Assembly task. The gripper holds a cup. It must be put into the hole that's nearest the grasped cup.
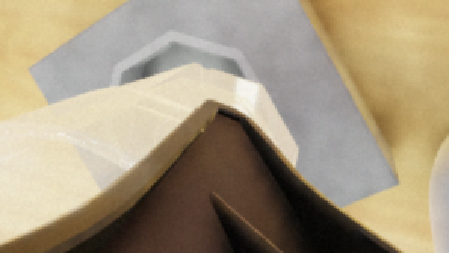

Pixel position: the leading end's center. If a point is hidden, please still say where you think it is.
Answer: (209, 150)
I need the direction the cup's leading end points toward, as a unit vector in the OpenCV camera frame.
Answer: [0.35, -0.30, 0.89]
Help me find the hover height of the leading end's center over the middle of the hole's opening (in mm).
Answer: 34
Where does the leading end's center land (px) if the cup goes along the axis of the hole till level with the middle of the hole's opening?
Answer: (229, 125)
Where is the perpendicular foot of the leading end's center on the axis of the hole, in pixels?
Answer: (158, 148)
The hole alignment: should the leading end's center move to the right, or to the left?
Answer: Left
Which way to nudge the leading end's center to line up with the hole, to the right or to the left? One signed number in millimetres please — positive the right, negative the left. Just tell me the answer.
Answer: -20
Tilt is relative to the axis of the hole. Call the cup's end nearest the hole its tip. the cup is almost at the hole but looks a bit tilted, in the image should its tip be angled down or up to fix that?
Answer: its tip should be angled down.
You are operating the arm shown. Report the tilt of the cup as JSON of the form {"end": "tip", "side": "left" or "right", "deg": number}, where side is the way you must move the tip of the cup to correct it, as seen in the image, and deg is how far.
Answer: {"end": "tip", "side": "left", "deg": 5}
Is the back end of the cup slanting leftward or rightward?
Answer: It slants leftward.
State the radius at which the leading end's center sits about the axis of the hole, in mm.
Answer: 20
